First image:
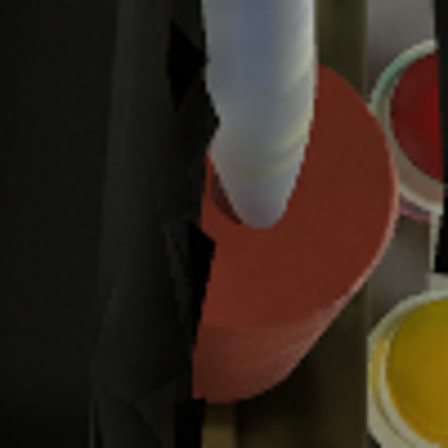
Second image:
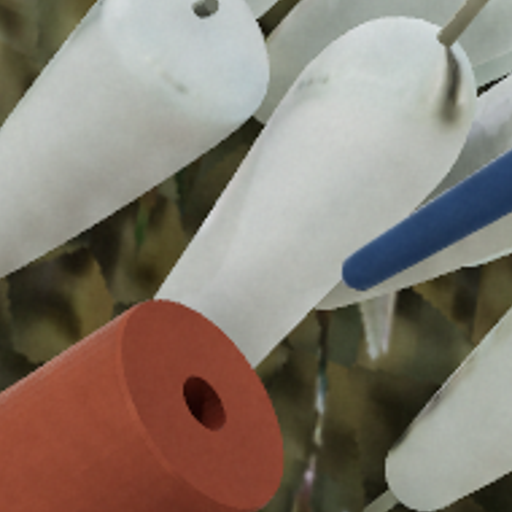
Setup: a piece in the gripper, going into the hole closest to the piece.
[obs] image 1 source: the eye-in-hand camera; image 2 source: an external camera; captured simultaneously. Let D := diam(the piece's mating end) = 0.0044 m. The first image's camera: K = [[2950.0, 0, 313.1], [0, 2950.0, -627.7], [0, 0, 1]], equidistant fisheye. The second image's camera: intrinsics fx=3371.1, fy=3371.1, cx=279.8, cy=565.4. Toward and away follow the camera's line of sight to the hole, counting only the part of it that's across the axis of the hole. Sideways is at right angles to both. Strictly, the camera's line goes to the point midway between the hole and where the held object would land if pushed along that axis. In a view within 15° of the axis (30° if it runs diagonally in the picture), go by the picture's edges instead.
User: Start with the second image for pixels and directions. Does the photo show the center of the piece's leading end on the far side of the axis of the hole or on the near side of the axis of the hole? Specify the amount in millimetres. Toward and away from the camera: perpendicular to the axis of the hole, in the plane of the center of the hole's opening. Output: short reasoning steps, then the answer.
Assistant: Leading end at (345, 280), hole at (204, 403)
Gap along the axis ≈ 18.6 mm
Pushed straight in, it lands at (187, 379)
Its miss has a component of 1.6 px to the near side
Scale that way ≈ 6.01 px/mm
Offset = 1.6 / 6.01 = 0.3 mm
Answer: near side, 0.3 mm

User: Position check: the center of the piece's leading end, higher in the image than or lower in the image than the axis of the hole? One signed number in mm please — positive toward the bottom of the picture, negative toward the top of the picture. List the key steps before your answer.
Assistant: Leading end at (345, 280), hole at (204, 403)
Gap along the axis ≈ 18.6 mm
Pushed straight in, it lands at (187, 379)
Its miss has a component of 28.6 px toward the top of the picture
Scale that way ≈ 11.44 px/mm
Offset = 28.6 / 11.44 = 2.5 mm
Answer: -2.5

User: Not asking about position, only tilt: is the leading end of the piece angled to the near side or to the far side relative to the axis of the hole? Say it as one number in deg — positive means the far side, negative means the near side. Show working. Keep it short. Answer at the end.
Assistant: If it were straight, the piece would be seen about 61° from end-on
It's seen about 56° from end-on
Its back end leans 61 - 56 = 5° to the near side, so its leading end points to the far side
Answer: 5

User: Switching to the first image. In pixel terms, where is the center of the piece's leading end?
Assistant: (259, 205)

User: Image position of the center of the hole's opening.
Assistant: (247, 187)

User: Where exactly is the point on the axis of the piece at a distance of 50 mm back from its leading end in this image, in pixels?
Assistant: (257, 111)

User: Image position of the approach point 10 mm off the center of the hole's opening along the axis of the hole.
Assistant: (238, 184)

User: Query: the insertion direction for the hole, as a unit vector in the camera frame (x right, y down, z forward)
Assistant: [0.04, 0.29, 0.96]

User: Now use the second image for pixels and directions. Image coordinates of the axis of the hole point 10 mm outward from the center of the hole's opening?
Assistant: (288, 351)

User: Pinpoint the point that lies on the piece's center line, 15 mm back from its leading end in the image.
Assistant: (475, 201)

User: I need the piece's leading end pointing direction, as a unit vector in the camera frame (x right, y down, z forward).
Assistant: [-0.70, 0.38, 0.61]

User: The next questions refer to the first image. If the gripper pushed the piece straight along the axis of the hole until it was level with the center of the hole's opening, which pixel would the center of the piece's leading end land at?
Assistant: (275, 208)
